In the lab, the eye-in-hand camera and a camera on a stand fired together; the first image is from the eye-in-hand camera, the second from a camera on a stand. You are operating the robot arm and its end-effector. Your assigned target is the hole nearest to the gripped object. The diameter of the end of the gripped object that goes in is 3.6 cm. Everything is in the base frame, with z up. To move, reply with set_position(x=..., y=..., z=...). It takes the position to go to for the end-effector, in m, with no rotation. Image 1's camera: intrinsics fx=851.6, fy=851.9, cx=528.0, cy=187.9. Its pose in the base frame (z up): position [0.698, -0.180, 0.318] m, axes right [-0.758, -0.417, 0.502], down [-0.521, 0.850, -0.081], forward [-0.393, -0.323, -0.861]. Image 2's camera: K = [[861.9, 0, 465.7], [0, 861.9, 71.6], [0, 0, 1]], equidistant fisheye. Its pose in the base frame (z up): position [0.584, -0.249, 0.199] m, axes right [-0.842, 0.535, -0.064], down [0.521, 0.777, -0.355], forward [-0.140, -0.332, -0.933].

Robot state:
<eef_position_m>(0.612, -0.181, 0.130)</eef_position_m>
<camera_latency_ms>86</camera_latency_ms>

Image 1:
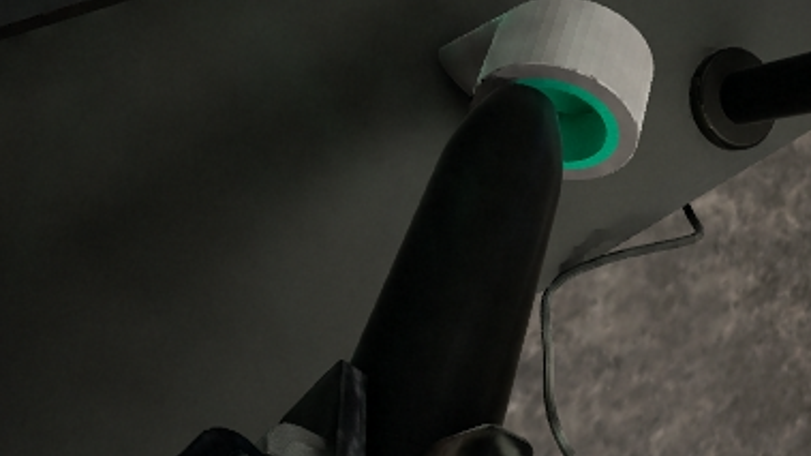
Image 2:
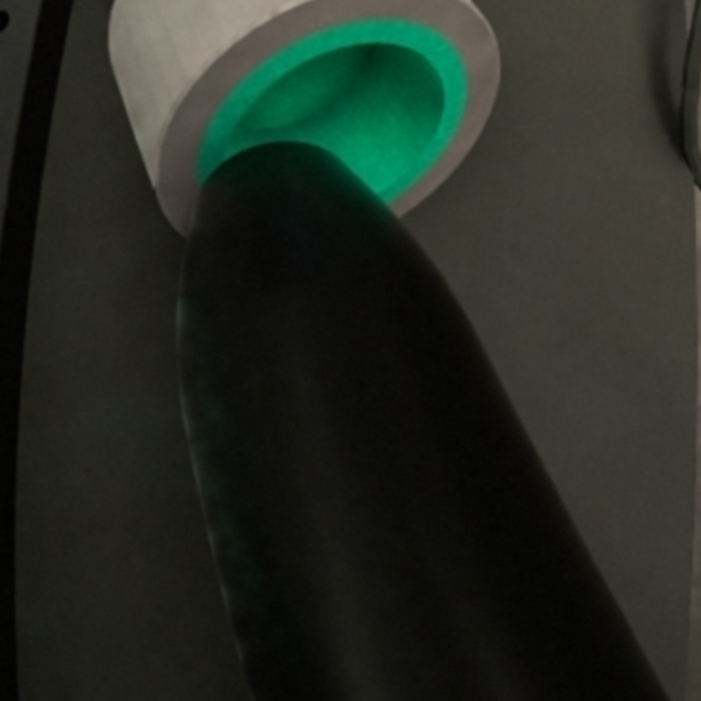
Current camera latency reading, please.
86 ms
